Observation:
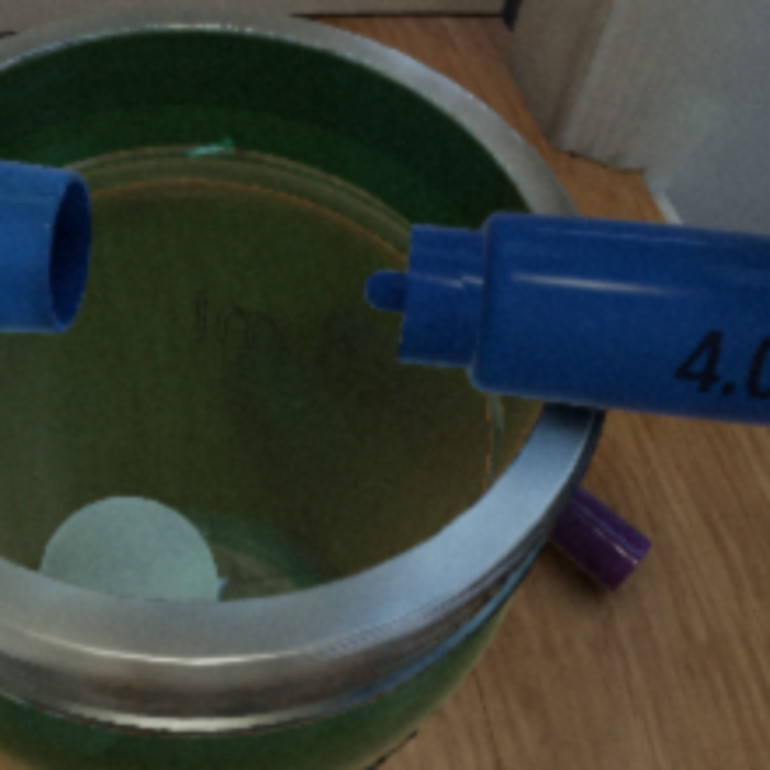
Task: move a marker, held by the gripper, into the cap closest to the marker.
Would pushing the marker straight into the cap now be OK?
No. Swing the marker's tail end 5° to the far side, pivoting on its leading end. Shift the marker 1 mm toward the top of the picture and 3 mm to the near side. Then guide it straight in.

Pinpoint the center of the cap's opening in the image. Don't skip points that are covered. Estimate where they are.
(71, 252)

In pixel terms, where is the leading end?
(363, 288)

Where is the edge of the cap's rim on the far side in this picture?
(89, 254)

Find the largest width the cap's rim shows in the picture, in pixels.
146

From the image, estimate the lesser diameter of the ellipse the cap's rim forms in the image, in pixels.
39

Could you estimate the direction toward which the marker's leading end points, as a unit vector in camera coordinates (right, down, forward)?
[-0.98, -0.10, 0.15]

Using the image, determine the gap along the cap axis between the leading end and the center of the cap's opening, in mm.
26

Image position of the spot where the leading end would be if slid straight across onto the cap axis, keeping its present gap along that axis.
(366, 280)

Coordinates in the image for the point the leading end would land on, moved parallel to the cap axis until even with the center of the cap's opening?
(80, 261)
